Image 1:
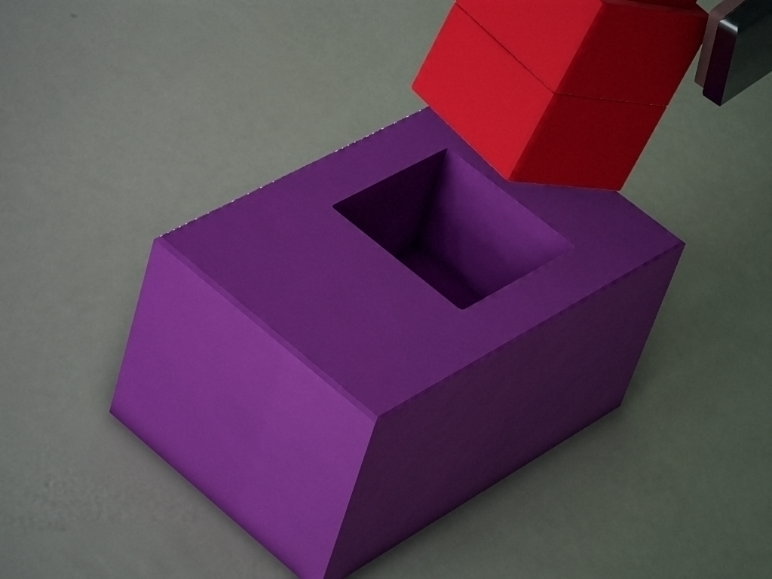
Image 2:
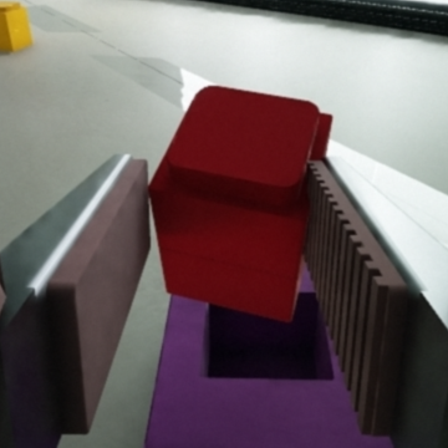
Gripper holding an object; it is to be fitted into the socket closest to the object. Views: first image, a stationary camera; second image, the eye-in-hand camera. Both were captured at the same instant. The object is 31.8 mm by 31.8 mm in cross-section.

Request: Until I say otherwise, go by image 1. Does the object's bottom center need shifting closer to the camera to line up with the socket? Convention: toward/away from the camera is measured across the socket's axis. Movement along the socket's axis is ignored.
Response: No
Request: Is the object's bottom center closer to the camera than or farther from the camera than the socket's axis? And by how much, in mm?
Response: Closer, 2.9 mm
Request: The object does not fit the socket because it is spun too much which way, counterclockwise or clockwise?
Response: clockwise
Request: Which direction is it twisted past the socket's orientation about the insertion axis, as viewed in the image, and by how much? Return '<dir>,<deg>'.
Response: clockwise,14
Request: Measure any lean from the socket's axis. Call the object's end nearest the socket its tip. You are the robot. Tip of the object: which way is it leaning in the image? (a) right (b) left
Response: b
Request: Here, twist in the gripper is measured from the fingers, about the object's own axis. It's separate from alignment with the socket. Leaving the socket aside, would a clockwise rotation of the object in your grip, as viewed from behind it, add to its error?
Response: Yes
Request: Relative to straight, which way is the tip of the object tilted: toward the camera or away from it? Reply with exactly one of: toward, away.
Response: toward
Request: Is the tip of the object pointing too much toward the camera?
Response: Yes
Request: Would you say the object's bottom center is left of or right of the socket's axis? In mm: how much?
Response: Right, 5.7 mm
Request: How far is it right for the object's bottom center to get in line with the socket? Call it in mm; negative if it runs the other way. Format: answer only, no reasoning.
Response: -5.7
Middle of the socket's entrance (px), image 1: (454, 226)
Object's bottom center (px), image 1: (515, 139)
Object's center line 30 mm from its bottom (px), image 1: (587, 4)
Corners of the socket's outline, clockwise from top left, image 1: (330, 206), (447, 147), (576, 246), (461, 310)
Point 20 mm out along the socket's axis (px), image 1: (481, 147)
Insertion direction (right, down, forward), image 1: [-0.24, 0.74, 0.63]
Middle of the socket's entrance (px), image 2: (265, 331)
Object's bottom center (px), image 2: (243, 256)
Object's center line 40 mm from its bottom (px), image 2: (245, 143)
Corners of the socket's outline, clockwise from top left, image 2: (207, 290), (319, 292), (334, 380), (199, 377)
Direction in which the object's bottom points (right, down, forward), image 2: [0.01, 0.64, 0.77]
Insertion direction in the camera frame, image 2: [0.01, 0.85, 0.53]
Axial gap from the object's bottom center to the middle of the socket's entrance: 26.5 mm
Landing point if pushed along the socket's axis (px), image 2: (242, 331)
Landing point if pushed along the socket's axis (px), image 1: (479, 244)
